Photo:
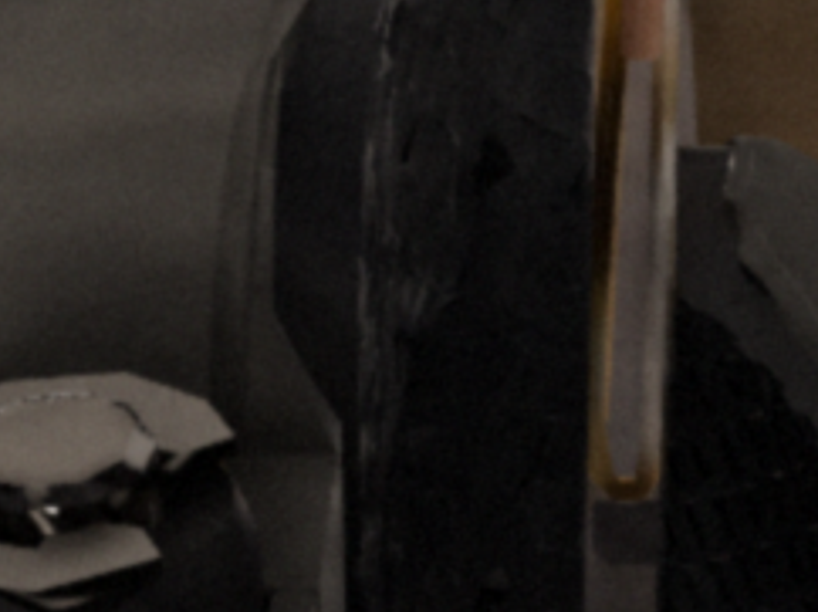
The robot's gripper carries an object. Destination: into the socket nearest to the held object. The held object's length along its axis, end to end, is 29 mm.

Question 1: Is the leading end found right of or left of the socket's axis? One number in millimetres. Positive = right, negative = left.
-1.8
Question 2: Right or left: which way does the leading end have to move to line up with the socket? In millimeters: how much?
right, 1.8 mm
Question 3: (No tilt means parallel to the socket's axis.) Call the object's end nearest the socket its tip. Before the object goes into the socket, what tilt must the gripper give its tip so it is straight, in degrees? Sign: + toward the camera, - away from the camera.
-8°
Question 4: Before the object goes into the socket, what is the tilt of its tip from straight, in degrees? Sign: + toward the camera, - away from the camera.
+8°
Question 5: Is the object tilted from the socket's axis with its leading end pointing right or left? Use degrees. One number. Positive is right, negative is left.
+1
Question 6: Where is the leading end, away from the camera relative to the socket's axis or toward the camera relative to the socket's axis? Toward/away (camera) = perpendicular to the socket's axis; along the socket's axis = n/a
away
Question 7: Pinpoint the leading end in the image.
(623, 501)
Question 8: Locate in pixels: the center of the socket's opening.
(660, 532)
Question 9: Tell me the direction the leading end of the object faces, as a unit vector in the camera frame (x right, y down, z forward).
[-0.07, 0.92, 0.37]
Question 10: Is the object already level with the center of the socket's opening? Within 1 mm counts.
yes
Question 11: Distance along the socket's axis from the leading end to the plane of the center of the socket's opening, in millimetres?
0.2 mm
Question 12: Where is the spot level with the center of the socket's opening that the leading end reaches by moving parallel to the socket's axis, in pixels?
(623, 504)
